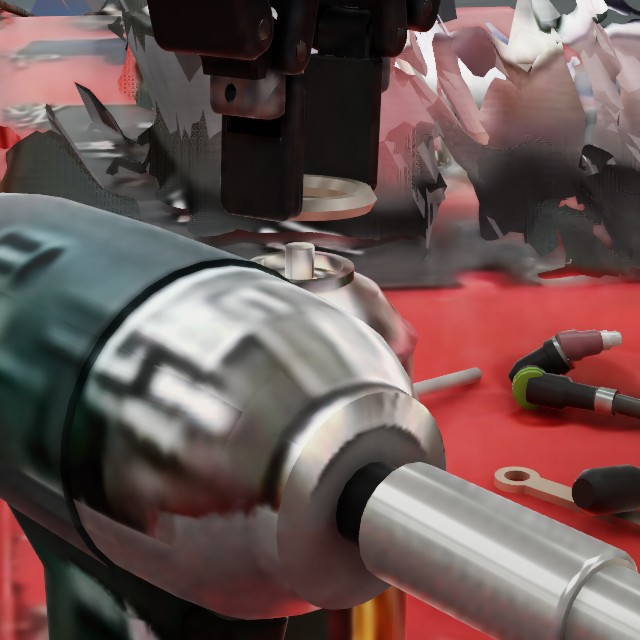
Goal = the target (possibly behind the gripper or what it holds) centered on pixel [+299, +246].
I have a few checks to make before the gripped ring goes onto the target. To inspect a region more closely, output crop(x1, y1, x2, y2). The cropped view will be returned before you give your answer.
crop(170, 80, 420, 330)
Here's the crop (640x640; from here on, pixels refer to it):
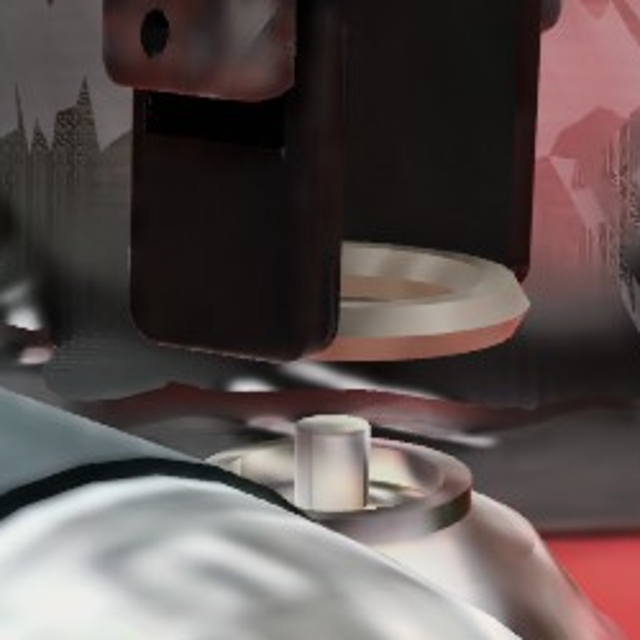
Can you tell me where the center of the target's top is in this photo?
x=332, y=425
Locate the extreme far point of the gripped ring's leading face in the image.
x=333, y=289
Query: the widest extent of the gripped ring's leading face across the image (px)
374
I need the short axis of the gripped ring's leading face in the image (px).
72
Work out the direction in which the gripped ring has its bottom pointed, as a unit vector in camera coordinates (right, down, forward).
[-0.02, 0.97, 0.26]
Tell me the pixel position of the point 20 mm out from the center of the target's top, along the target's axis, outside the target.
x=333, y=243
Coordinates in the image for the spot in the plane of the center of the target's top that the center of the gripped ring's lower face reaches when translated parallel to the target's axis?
x=333, y=424
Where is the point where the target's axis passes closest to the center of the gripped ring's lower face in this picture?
x=332, y=325
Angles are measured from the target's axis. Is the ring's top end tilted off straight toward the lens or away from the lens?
Away from the lens, 4 degrees.
